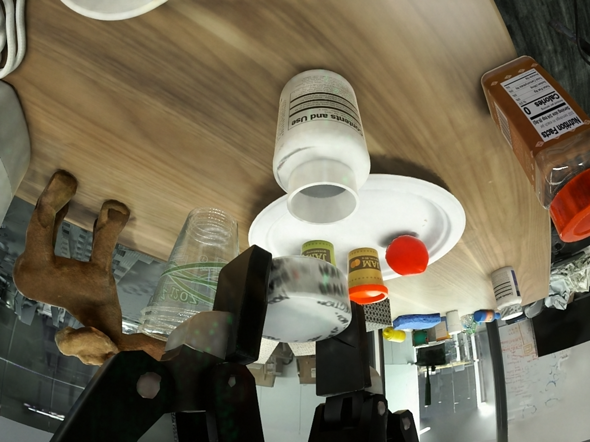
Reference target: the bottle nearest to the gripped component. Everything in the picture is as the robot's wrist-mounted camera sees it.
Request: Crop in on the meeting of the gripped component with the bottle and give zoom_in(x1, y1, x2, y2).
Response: zoom_in(150, 140, 390, 380)
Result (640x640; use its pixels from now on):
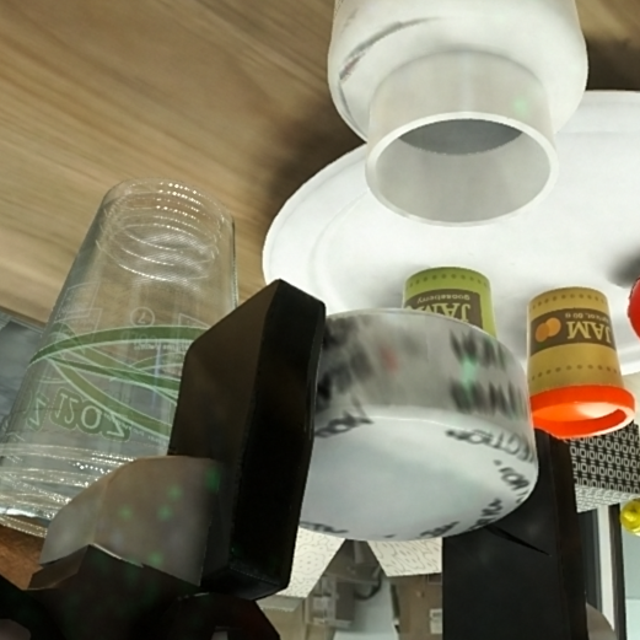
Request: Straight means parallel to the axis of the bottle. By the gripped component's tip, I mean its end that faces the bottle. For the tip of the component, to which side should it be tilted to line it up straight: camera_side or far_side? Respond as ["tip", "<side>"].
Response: ["tip", "camera_side"]
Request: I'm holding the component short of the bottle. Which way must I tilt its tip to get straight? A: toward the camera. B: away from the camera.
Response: A
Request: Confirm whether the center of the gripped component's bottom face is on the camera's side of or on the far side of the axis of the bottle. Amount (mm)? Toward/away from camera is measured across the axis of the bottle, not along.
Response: 3.2 mm to the far side
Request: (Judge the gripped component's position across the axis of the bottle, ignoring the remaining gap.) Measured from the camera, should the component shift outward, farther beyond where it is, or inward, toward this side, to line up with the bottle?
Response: Inward
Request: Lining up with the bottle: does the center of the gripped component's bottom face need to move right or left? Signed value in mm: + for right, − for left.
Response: 11.1
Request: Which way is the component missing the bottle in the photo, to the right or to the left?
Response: It's missing it to the left.
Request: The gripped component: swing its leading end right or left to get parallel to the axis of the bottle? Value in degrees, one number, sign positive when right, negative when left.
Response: 1.3
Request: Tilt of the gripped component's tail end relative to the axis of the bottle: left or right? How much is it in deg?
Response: 1.3 degrees right
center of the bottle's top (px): [462, 176]
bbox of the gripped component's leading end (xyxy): [252, 301, 524, 450]
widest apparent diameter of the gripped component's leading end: 273 px
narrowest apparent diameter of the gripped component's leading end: 149 px
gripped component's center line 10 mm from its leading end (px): [387, 449]
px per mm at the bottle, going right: 6.2
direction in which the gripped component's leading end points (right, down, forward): [0.01, -0.70, 0.72]
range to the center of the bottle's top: 12.2 cm
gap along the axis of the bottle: 34.3 mm
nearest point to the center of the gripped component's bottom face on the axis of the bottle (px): [468, 379]
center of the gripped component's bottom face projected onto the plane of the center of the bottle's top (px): [393, 188]
